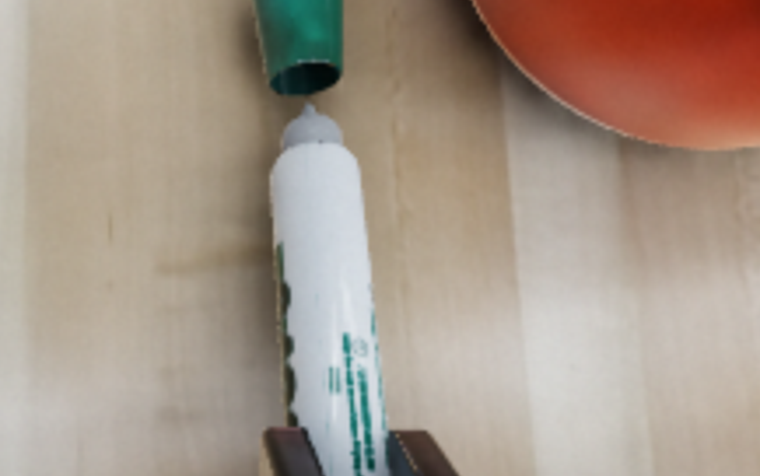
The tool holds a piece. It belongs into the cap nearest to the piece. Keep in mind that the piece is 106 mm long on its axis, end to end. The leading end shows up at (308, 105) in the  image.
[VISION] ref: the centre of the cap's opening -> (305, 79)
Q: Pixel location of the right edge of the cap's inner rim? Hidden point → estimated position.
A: (339, 74)

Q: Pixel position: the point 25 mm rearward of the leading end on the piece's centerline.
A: (317, 207)

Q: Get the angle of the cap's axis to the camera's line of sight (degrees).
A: 63

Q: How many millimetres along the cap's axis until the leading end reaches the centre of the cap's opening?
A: 5 mm

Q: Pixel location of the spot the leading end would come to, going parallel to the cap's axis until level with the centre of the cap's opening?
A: (306, 84)

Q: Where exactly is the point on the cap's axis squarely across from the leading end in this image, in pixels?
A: (307, 100)

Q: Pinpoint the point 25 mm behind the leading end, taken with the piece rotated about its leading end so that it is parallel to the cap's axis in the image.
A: (319, 220)

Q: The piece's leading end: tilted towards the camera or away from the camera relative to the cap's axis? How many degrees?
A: 13° away

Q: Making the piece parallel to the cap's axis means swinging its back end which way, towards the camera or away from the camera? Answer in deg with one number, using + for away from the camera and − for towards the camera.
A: +13

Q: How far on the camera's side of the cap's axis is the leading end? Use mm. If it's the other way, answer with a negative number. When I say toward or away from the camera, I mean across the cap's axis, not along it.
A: -2

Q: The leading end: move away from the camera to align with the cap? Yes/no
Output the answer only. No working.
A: no

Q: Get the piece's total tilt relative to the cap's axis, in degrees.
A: 13
